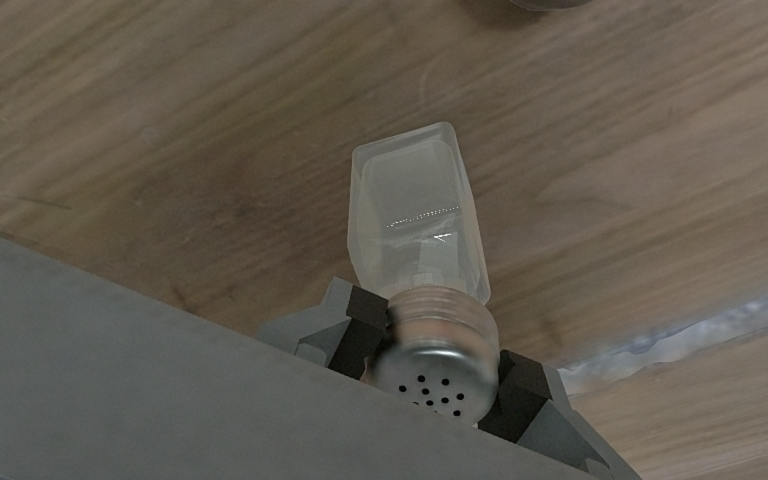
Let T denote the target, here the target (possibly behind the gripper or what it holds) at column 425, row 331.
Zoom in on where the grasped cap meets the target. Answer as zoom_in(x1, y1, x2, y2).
zoom_in(320, 200, 600, 480)
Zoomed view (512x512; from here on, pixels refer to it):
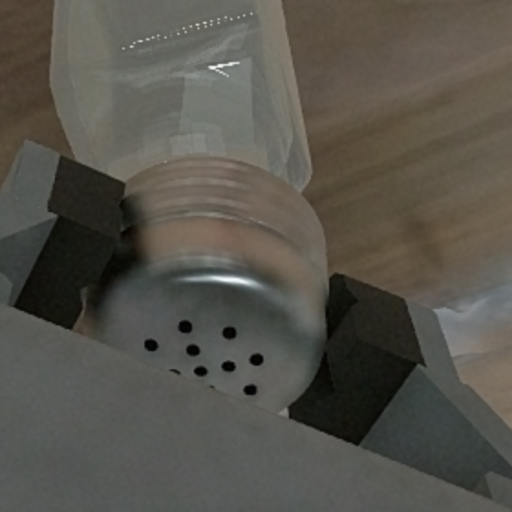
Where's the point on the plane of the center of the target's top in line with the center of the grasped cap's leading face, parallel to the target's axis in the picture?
x=207, y=241
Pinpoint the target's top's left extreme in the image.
x=86, y=247
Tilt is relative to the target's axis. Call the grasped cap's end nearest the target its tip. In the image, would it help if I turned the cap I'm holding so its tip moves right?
No
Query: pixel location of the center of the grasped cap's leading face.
x=208, y=250
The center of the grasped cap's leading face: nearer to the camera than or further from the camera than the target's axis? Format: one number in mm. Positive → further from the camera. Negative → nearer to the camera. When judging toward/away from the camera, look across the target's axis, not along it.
0.4
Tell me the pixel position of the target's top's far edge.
x=198, y=318
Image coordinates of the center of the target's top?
x=192, y=240
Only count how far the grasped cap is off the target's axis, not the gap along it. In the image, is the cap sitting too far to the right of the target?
Yes
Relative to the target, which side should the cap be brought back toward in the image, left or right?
Left
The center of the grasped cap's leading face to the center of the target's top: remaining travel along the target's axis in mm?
2.0 mm
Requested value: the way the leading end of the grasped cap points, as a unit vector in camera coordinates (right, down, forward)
[0.11, -0.52, 0.85]
